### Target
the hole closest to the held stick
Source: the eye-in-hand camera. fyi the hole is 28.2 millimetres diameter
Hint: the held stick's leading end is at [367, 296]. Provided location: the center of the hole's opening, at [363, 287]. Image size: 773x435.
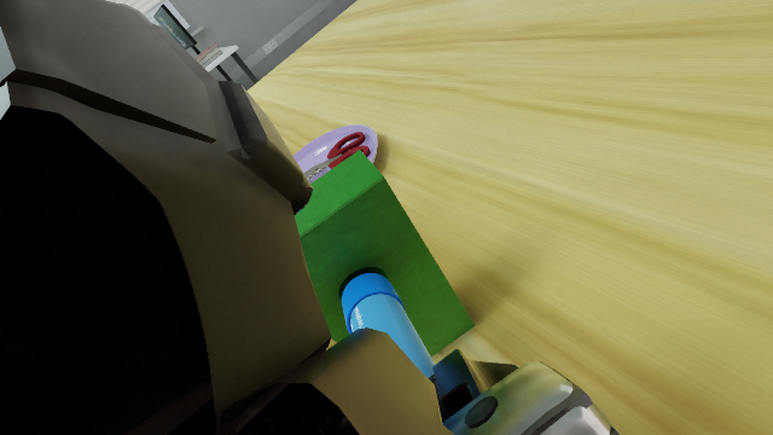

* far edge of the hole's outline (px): [371, 303]
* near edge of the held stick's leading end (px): [357, 275]
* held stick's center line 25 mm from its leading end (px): [378, 324]
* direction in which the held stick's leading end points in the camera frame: [-0.24, -0.25, 0.94]
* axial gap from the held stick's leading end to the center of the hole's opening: 12 mm
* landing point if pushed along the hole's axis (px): [360, 281]
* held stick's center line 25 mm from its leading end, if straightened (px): [386, 335]
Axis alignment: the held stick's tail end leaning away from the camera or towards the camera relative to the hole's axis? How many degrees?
towards, 18.4°
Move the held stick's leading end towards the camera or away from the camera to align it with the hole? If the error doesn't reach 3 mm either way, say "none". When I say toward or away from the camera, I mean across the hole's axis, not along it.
away
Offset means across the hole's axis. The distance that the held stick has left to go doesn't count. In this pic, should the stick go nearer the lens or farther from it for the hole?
Farther
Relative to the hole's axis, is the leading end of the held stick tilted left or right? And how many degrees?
right, 2.0°
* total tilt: 18.5°
